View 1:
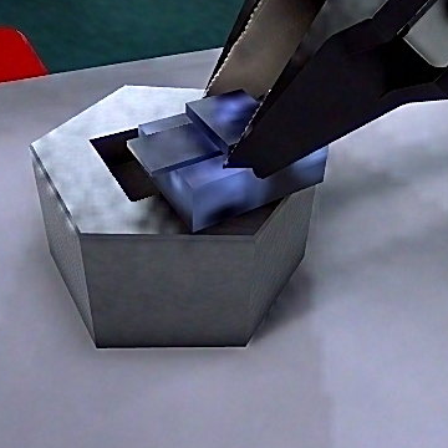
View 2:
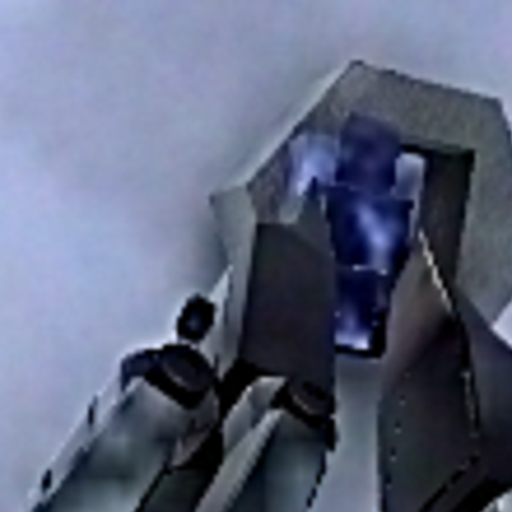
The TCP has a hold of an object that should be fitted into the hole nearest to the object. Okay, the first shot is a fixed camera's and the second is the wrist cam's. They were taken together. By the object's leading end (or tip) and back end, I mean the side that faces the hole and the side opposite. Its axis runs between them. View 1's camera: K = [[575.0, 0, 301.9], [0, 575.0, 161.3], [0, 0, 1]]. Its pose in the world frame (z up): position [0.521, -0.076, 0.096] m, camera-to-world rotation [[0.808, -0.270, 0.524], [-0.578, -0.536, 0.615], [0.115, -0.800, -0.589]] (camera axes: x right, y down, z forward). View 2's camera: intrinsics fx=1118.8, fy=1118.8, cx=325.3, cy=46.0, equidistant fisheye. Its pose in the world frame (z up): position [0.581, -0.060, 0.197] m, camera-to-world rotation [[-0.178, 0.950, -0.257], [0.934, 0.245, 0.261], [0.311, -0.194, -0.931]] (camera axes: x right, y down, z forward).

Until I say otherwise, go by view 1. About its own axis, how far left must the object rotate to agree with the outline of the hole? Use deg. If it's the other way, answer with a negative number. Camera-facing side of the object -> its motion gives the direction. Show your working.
Across its leading end, its midline runs from (165, 198) to (292, 154)
Matched to the hole, that would run from (164, 197) to (292, 154)
So it's rolled about 1° right
So: 1
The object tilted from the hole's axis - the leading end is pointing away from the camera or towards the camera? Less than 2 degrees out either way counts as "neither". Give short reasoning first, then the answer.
Leading end at (233, 174)
10 mm back along its center line: (235, 127)
If it were straight, that would be at (235, 127)
The difference has a component of 0.1 px away from the camera
At about 3.31 px/mm, that's 0.1 / 3.31 = 0.0 mm
Its back end leans asin(0.0 / 10) = 0° that way
So: neither
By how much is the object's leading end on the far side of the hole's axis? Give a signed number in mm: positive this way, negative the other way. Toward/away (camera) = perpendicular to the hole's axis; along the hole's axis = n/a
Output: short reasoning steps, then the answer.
View 1: leading end at (233, 174), hole at (180, 149)
View 2: leading end at (335, 233), hole at (407, 219)
Let g be the gap along the axis, d the offset away from view 1's camera, and s the offset to the right in view 1
s ≈ 9.6 mm
In view 1 it looks -4.6 mm out along the axis: 0.81 g + 0.58 d - 0.03 s = -4.6
In view 2 it looks 0.8 mm across the axis (down is positive): 0.73 d + 0.68 s = 0.8
Solving: g = 0.3 mm, d = -7.8 mm
So: -7.8
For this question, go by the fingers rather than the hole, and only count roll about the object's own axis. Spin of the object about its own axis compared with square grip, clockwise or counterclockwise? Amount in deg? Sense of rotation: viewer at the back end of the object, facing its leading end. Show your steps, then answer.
Across its leading end, its midline runs from (165, 198) to (292, 154)
Square in the fingers, that would run from (158, 184) to (301, 165)
So it's rolled about 17° counterclockwise
So: counterclockwise, 17 degrees
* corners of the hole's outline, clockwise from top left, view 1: (88, 139), (217, 107), (269, 158), (131, 202)
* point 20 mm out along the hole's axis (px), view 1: (178, 51)
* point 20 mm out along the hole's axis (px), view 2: (460, 211)
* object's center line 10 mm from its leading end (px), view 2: (357, 230)
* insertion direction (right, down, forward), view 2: [-0.31, 0.19, 0.93]
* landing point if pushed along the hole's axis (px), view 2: (334, 233)
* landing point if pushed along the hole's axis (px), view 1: (233, 176)
